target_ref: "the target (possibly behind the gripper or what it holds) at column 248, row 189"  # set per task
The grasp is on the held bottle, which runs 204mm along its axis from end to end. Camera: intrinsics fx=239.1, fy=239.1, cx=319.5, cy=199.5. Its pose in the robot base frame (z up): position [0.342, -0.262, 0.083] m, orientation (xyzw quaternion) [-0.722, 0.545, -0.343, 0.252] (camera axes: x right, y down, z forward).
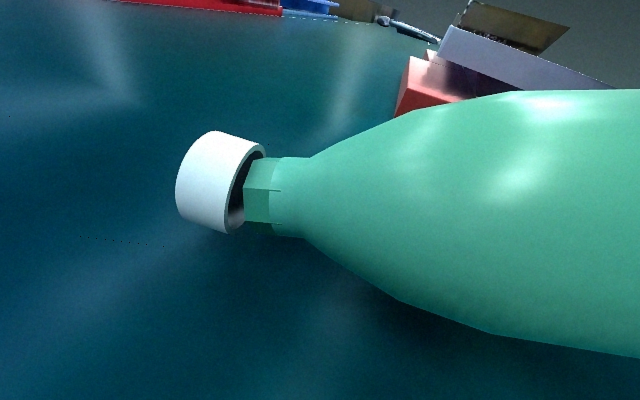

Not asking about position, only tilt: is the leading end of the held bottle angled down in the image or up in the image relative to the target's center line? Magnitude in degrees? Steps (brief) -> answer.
Leading end at (261, 194)
50 mm back along its center line: (424, 207)
If it were straight, that would be at (408, 241)
The difference has a component of 35.2 px up in the image
At about 3.28 px/mm, that's 35.2 / 3.28 = 10.7 mm
Its rear end leans asin(10.7 / 50) = 12° that way, so its leading end points down in the image
Answer: down, 12°
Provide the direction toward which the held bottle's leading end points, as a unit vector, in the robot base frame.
[0.03, 0.96, -0.29]
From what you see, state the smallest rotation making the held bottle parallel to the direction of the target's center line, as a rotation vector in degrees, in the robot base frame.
[17, -1, 0]
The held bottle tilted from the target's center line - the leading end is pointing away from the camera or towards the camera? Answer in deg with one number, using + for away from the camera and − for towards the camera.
11
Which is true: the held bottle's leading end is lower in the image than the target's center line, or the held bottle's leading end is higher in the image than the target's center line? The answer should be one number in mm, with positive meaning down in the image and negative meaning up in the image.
0.1
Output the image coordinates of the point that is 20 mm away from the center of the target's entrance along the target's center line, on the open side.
(306, 208)
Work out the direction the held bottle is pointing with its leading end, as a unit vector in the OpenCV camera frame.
[-0.98, -0.08, 0.20]
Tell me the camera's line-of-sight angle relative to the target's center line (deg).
72°
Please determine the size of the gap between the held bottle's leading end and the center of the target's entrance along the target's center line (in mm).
4.7 mm
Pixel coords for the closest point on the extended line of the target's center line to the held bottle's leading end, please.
(261, 194)
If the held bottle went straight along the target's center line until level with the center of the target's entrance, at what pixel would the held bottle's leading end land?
(248, 190)
